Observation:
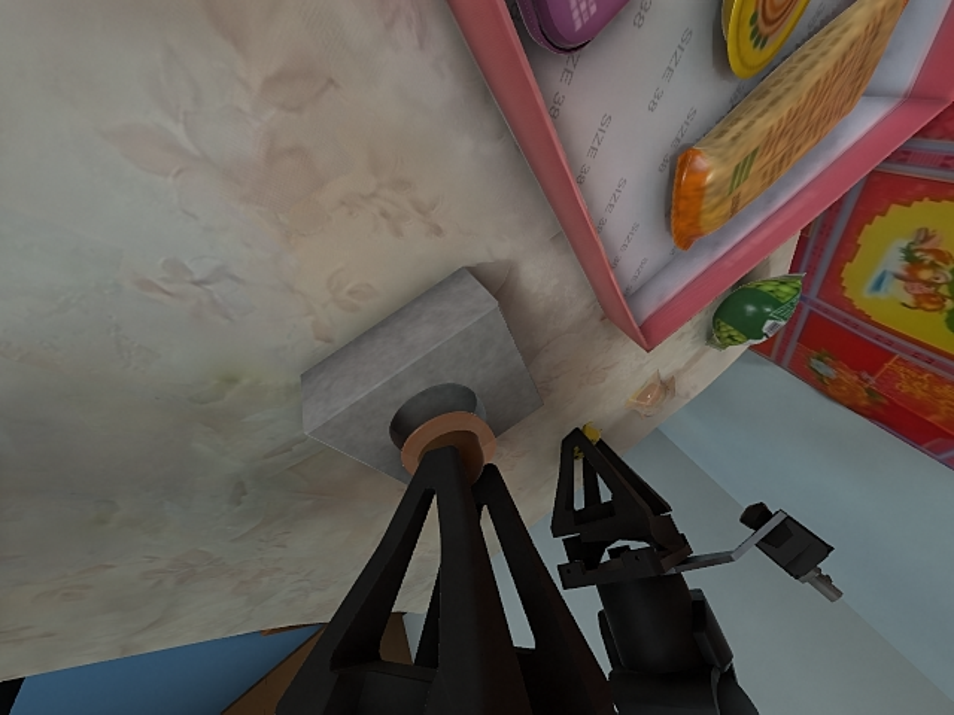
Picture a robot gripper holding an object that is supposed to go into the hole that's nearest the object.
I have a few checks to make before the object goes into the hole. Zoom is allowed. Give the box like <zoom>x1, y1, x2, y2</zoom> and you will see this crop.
<zoom>340, 280, 550, 490</zoom>
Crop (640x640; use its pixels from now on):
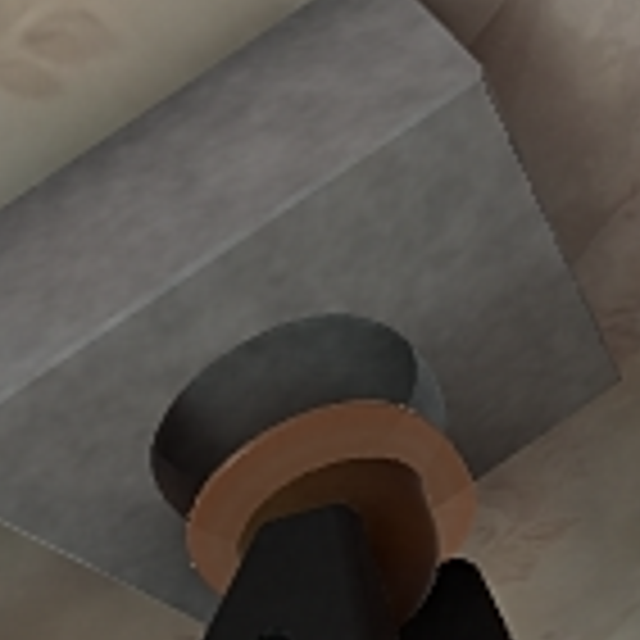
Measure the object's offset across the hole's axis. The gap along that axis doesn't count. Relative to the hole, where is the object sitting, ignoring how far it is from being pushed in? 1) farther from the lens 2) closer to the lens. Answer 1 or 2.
1
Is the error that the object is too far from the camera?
Yes
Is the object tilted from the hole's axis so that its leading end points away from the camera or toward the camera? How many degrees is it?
Away, 4 degrees
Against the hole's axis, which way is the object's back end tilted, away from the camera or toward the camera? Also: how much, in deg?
Toward, 4 degrees
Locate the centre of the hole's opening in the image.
(316, 440)
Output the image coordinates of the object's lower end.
(346, 517)
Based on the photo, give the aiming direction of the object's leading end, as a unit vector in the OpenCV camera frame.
[-0.37, -0.57, 0.73]
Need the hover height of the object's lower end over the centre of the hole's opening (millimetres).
8 mm
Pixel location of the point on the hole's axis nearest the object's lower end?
(336, 482)
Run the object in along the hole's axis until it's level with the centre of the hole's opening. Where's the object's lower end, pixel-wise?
(327, 476)
